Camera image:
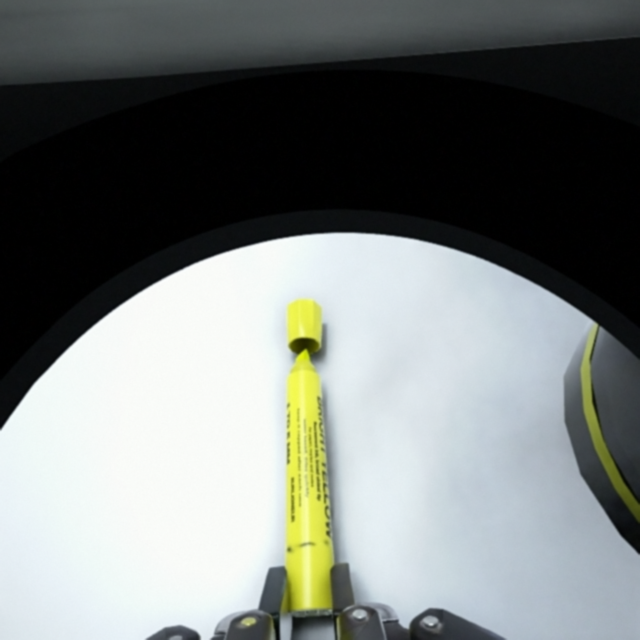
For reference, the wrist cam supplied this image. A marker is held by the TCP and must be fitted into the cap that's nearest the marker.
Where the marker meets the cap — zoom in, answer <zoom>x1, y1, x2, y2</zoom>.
<zoom>260, 320, 360, 420</zoom>
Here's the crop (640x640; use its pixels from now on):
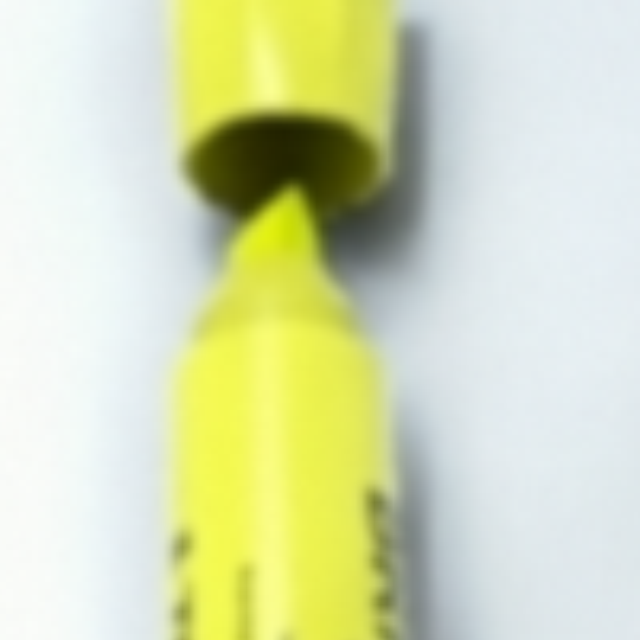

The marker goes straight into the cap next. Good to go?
Yes. It's lined up and straight, so guide it straight in.
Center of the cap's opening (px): [283, 167]
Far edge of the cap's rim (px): [284, 220]
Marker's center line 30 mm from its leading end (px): [289, 549]
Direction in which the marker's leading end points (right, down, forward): [-0.05, -0.78, 0.62]
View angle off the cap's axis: 56°
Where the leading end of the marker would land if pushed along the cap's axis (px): [277, 169]
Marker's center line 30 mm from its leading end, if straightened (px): [281, 552]
